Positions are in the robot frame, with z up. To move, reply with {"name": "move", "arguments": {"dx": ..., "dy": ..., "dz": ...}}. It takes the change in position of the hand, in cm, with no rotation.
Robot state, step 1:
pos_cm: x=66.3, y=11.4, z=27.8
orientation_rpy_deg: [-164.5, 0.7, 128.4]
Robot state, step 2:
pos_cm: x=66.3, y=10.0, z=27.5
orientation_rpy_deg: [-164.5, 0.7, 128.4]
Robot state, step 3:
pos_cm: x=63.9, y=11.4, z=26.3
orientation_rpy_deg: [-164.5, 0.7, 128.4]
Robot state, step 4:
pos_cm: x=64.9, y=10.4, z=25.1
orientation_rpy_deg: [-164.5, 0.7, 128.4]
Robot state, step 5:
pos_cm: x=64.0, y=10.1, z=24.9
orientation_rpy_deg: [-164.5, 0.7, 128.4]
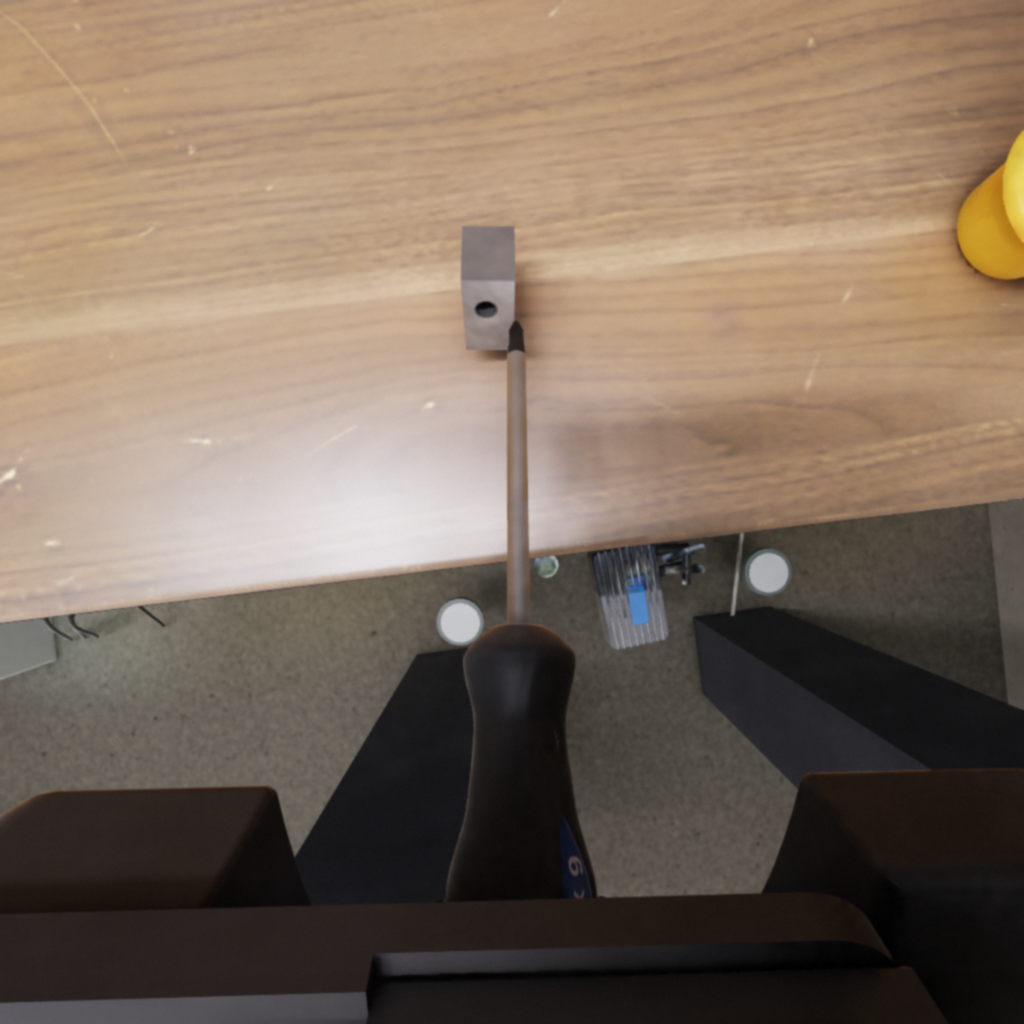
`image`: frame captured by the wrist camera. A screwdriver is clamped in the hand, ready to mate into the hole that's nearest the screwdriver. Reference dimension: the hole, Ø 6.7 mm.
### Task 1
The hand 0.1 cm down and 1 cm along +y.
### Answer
{"name": "move", "arguments": {"dx": 0.0, "dy": 1.0, "dz": -0.1}}

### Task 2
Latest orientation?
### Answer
[-164.5, 0.7, 128.4]

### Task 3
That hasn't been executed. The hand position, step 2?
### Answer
x=66.3, y=10.0, z=27.5
